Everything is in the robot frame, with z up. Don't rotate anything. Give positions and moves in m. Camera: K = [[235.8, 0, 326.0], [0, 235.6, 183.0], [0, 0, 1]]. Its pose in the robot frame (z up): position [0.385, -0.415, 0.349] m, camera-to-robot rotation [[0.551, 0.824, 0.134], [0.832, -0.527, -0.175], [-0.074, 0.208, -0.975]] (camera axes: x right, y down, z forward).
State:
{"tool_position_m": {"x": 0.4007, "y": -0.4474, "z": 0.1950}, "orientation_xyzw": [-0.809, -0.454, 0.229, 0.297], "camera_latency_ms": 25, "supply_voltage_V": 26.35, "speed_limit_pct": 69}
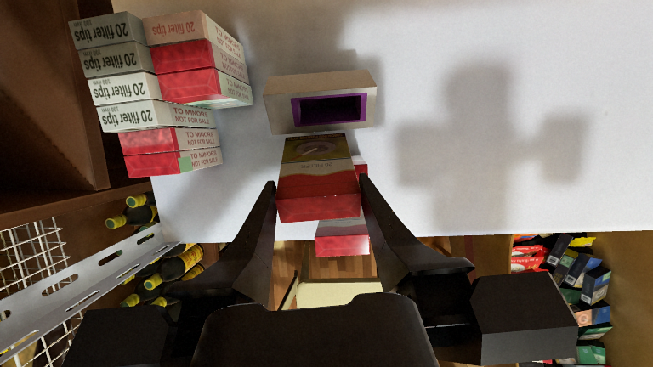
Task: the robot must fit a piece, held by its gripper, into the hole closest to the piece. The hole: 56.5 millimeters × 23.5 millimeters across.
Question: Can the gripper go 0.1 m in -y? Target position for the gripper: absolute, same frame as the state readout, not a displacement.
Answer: {"x": 0.4007, "y": -0.5474, "z": 0.1950}
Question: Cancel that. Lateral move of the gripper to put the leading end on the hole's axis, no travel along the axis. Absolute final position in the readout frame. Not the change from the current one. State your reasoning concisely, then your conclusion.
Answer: Now at {"x": 0.4007, "y": -0.4474, "z": 0.1950}
Move by {"x": -0.0140, "y": 0.0264, "z": 0.0139}
x: 0.4007 - 0.0140 = 0.3867
y: -0.4474 + 0.0264 = -0.4210
z: 0.1950 + 0.0139 = 0.2089
=> {"x": 0.3867, "y": -0.4210, "z": 0.2089}
